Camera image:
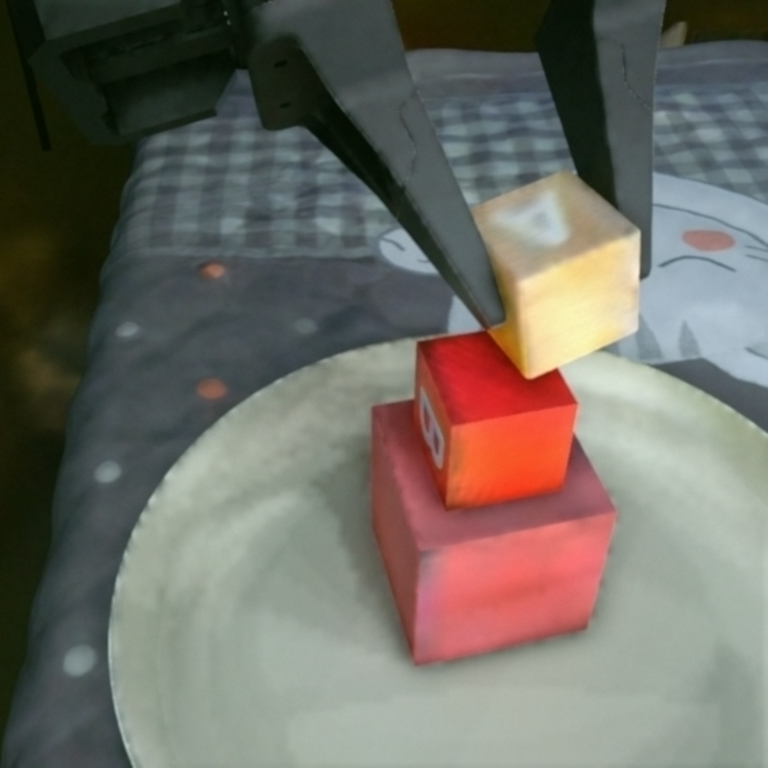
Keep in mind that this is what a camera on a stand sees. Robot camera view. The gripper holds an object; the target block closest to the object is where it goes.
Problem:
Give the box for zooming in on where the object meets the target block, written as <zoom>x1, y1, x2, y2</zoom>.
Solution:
<zoom>318, 110, 768, 560</zoom>
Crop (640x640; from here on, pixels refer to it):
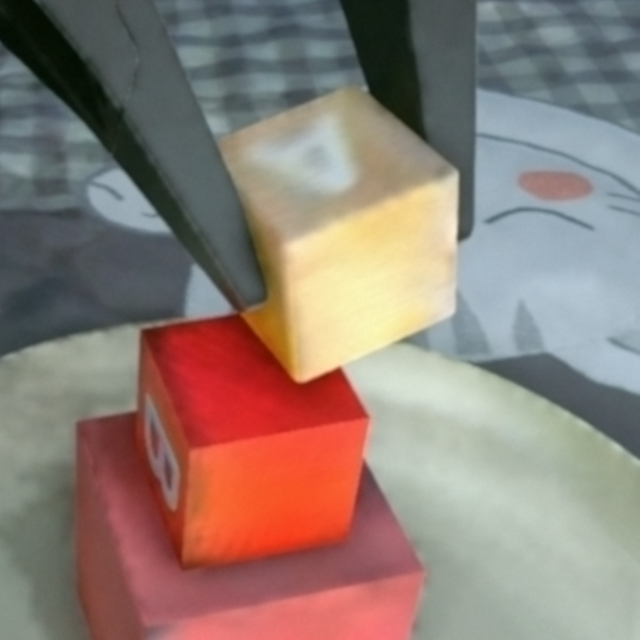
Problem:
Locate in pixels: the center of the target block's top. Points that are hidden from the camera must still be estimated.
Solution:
(251, 371)
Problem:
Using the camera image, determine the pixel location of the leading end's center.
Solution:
(331, 300)
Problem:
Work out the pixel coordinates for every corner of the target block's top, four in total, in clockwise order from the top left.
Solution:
(138, 328), (305, 300), (372, 417), (189, 450)
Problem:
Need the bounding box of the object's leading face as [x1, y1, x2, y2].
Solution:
[213, 221, 458, 388]
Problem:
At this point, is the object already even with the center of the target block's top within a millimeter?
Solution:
No
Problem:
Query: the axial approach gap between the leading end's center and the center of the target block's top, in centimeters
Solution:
0.73
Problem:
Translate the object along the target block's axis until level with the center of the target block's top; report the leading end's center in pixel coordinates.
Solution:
(327, 333)
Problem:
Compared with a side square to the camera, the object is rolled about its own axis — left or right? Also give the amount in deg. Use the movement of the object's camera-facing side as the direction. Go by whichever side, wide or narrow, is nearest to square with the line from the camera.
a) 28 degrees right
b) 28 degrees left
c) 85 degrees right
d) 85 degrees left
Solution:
a
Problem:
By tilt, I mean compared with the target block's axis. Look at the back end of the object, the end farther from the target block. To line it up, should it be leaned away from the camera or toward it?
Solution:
Away
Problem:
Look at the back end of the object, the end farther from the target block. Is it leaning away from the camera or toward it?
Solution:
Toward it
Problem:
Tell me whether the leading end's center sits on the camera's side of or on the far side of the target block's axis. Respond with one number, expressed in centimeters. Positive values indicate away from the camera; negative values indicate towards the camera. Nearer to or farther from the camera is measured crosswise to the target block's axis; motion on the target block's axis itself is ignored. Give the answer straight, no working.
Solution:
1.17
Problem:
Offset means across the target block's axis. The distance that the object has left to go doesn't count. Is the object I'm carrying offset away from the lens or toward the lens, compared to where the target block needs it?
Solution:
It's offset away from the lens.
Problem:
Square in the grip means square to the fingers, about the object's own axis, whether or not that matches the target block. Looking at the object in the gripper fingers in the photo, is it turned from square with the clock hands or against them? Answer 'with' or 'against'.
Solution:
against
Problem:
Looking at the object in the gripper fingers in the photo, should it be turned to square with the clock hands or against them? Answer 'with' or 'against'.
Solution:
with
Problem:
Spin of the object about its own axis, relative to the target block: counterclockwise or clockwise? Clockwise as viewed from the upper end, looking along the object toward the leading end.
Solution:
Counterclockwise
